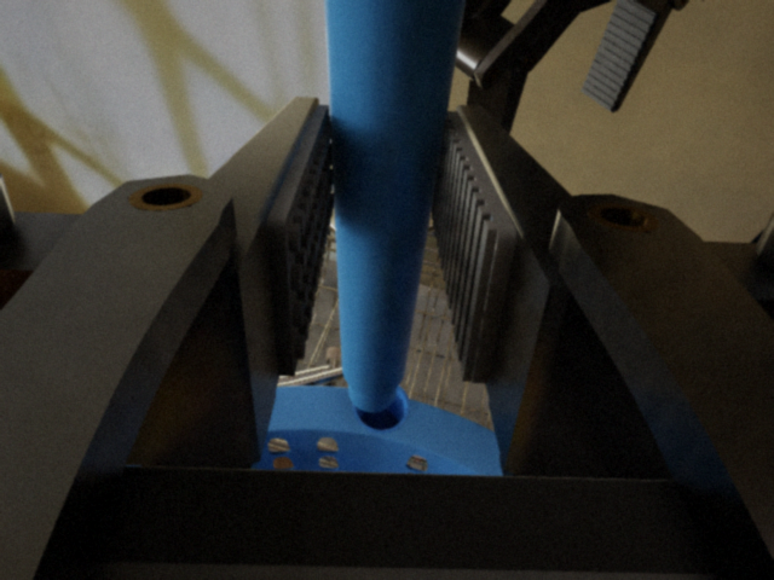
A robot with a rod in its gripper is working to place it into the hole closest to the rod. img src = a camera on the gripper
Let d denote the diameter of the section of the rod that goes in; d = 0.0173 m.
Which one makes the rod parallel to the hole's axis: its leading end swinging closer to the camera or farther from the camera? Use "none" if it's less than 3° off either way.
none
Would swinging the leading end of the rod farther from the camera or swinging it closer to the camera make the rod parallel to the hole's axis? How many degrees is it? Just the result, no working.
1° farther
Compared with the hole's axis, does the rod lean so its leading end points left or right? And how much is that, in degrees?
1° right
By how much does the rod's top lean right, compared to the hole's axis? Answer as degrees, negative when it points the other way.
-1
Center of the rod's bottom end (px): (372, 391)
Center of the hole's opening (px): (381, 405)
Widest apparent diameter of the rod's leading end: 48 px
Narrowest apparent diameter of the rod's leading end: 43 px
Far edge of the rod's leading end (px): (374, 370)
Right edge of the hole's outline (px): (406, 407)
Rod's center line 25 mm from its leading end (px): (374, 357)
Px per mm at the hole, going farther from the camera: 2.4
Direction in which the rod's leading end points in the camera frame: [-0.05, 0.60, 0.80]
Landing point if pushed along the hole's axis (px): (371, 408)
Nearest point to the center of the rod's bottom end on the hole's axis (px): (383, 387)
